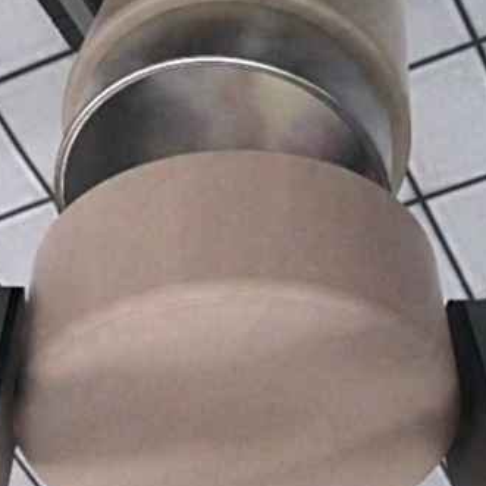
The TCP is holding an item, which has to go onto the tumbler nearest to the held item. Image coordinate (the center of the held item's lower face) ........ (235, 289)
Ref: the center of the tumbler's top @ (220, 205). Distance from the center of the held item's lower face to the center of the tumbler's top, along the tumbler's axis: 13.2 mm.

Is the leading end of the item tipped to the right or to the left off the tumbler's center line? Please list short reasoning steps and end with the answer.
Leading end at (235, 289)
20 mm back along its center line: (237, 401)
If it were straight, that would be at (219, 380)
The difference has a component of 21.1 px to the right
At about 6.97 px/mm, that's 21.1 / 6.97 = 3.0 mm
Its rear end leans asin(3.0 / 20) = 9° that way, so its leading end points to the left
Answer: Left
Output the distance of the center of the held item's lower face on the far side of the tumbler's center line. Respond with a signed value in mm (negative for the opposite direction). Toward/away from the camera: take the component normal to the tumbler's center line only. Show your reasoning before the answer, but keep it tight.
Leading end at (235, 289), tumbler at (220, 205)
Gap along the axis ≈ 13.2 mm
Pushed straight on, it lands at (243, 237)
Its miss has a component of 27.5 px further from the camera
Scale that way ≈ 4.87 px/mm
Offset = 27.5 / 4.87 = 5.6 mm
Answer: 5.6
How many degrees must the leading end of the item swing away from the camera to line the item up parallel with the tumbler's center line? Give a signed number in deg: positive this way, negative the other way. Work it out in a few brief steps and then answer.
Leading end at (235, 289)
20 mm back along its center line: (237, 401)
If it were straight, that would be at (219, 380)
The difference has a component of 19.9 px further from the camera
At about 5.2 px/mm, that's 19.9 / 5.2 = 3.8 mm
Its rear end leans asin(3.8 / 20) = 11° that way, so its leading end points nearer to the camera
Answer: 11
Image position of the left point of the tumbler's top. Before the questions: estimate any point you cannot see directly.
(51, 174)
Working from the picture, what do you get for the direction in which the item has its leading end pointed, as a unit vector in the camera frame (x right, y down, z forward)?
[-0.03, -0.63, 0.78]
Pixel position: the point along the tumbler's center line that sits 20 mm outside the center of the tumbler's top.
(204, 284)
